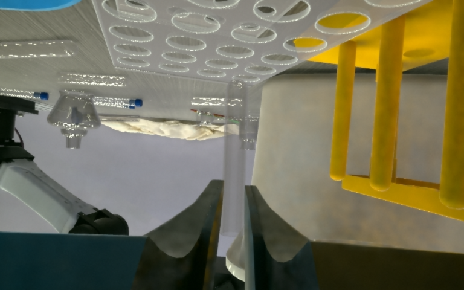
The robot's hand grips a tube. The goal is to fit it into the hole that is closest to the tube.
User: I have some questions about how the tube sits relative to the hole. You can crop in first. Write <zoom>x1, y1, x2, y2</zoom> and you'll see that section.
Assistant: <zoom>150, 50, 280, 180</zoom>
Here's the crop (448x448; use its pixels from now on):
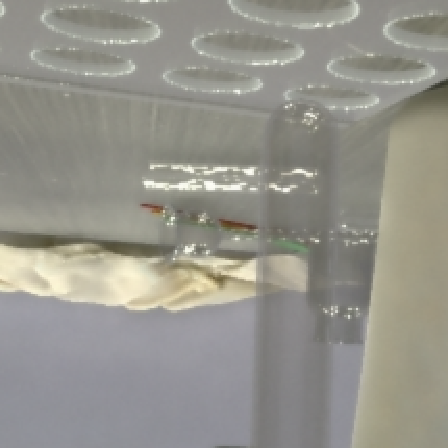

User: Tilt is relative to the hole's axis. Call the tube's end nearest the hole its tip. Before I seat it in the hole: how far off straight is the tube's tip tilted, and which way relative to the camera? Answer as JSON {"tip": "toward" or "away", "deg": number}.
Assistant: {"tip": "away", "deg": 5}

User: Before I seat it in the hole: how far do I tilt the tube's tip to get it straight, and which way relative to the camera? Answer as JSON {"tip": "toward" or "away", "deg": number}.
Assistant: {"tip": "toward", "deg": 5}

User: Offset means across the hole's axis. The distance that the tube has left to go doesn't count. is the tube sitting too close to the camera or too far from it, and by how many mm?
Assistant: too close to the camera, 2.0 mm

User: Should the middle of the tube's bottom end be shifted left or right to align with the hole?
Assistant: right

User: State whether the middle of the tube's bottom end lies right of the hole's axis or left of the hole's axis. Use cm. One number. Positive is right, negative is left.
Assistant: -0.43

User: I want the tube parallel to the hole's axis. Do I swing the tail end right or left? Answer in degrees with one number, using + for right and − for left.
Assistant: -2

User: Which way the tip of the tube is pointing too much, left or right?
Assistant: It points too much to the left.
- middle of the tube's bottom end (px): (302, 100)
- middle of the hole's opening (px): (331, 98)
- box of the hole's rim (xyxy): [287, 87, 377, 109]
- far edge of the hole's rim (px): (330, 108)
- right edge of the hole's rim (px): (377, 101)
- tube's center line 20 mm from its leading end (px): (297, 232)
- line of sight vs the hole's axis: 77°
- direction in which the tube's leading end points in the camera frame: [0.04, -1.00, 0.09]
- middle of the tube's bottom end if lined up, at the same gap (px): (331, 105)
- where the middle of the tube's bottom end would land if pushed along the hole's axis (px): (303, 93)
